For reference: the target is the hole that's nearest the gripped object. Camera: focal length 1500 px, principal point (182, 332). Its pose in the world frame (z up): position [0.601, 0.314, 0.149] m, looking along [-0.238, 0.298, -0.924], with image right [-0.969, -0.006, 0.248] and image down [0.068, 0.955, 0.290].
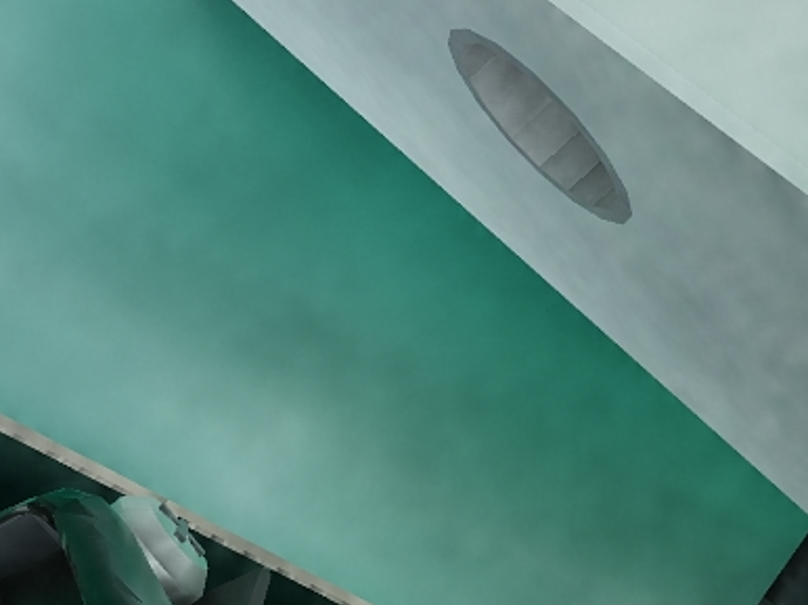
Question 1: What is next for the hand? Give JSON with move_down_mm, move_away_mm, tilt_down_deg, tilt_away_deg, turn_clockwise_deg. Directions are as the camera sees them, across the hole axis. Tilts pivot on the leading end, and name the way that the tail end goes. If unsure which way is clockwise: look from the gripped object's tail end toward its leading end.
{"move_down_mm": -2.9, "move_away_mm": -0.1, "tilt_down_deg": 3, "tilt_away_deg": -5, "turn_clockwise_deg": 0}
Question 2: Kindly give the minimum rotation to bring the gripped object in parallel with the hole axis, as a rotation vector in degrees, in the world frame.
[4, -4, 0]
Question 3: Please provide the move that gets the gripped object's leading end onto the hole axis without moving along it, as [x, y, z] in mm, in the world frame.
[1.7, -2.0, -1.2]
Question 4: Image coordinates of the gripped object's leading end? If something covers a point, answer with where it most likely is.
(184, 528)
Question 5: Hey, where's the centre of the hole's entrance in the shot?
(537, 127)
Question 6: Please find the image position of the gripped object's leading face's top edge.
(143, 478)
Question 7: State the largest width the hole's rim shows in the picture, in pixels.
222 px
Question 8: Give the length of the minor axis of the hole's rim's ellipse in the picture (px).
57 px
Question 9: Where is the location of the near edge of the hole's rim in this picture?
(558, 104)
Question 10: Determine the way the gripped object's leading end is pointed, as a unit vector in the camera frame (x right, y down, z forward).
[0.77, -0.64, -0.10]
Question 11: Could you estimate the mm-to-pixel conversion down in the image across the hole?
21.5
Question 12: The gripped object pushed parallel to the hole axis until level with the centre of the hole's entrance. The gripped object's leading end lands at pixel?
(579, 173)
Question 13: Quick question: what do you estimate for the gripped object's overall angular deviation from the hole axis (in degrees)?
5.5°
